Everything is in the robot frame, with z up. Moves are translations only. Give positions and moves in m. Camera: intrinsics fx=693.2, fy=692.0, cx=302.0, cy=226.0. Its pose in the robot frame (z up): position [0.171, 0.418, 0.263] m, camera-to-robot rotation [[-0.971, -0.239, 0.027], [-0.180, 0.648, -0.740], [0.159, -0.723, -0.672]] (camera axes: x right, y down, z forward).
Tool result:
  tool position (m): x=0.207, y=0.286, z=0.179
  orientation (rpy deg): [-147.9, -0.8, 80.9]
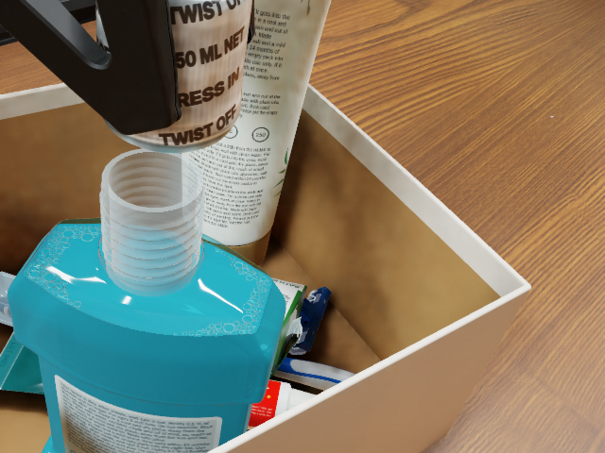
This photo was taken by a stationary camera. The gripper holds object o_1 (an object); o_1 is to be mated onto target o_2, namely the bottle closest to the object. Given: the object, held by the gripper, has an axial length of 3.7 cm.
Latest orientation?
[-147.9, -0.8, 80.9]

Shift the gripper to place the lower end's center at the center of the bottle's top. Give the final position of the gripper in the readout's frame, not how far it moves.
x=0.207, y=0.297, z=0.168
